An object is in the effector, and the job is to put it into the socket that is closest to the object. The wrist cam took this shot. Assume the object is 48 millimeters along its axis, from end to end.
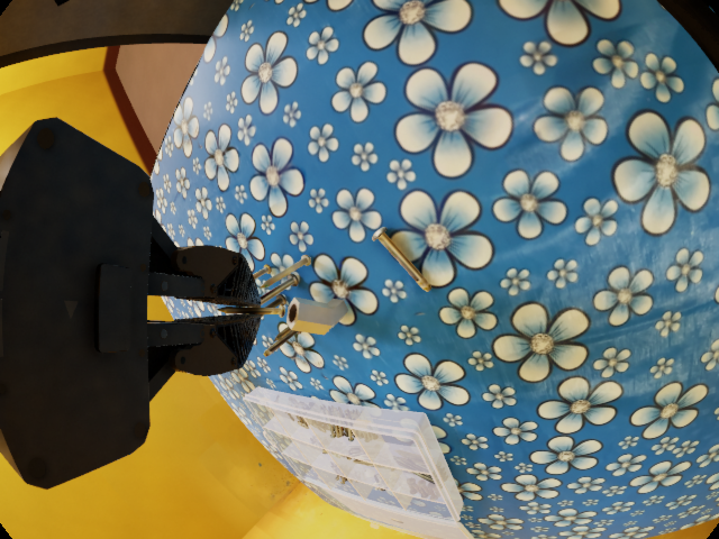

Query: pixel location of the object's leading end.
[284, 311]
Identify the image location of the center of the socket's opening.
[292, 313]
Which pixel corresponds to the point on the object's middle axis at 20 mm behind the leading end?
[257, 310]
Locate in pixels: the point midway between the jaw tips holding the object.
[254, 310]
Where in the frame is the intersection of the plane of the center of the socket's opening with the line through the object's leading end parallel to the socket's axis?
[291, 312]
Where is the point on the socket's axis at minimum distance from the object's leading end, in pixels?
[285, 311]
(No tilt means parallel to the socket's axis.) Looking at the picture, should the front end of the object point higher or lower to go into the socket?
lower
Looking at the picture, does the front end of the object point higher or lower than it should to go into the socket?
higher
